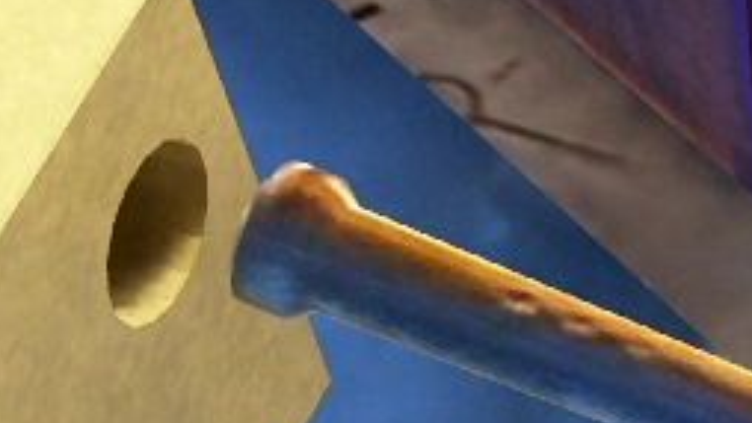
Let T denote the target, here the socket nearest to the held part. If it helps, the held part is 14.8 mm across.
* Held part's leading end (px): (255,226)
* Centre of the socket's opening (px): (158,232)
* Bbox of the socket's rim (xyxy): [107, 136, 207, 327]
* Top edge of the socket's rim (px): (185,137)
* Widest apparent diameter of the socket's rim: 197 px
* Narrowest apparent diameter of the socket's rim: 89 px
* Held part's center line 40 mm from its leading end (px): (627,376)
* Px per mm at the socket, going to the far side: 4.7
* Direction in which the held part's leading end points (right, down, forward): [-0.91, -0.35, 0.24]
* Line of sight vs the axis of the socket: 63°

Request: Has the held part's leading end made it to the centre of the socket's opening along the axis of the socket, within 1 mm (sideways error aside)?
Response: No
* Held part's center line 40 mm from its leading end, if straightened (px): (623,328)
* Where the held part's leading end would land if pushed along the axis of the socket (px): (187,207)

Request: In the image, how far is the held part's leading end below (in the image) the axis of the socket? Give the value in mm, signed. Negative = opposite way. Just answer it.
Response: -3.1

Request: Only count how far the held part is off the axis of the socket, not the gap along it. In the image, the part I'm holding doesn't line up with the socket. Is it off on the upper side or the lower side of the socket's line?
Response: upper

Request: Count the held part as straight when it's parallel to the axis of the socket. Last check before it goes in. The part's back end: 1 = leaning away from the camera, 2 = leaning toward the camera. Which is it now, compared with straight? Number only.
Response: 1

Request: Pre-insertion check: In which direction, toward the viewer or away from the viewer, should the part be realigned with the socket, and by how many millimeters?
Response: Toward the viewer, 4.6 mm

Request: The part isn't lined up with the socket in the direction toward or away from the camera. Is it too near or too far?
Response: Too far

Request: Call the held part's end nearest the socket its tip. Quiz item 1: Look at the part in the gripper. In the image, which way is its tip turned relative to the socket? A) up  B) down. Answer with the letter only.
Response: A

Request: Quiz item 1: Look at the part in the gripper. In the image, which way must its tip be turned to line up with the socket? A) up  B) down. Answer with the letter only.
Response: B
